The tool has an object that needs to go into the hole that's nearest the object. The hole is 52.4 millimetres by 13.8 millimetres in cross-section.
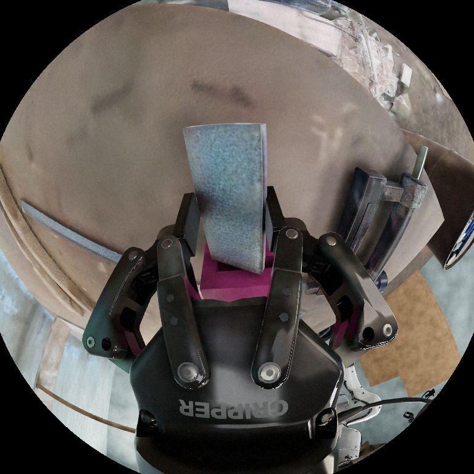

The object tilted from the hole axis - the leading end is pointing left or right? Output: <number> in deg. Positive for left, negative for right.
0
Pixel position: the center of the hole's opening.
(246, 263)
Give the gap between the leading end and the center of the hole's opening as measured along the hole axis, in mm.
1.0 mm
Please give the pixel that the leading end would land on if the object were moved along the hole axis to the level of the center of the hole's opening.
(237, 264)
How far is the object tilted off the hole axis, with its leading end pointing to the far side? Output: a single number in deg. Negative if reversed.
0
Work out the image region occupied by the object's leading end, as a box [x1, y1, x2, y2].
[211, 253, 264, 275]
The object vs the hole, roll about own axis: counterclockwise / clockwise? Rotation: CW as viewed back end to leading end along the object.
Clockwise
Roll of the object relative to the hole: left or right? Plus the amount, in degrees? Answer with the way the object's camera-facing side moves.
Left, 27 degrees
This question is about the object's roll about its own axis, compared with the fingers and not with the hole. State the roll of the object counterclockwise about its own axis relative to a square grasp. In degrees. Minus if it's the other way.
-27
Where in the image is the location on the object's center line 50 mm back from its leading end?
(231, 213)
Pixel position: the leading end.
(237, 263)
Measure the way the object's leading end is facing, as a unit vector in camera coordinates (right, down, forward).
[0.07, 0.76, 0.65]
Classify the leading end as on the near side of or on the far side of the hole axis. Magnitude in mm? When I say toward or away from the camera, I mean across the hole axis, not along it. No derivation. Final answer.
Near side, 0.1 mm
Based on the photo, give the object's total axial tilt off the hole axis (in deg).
0 degrees
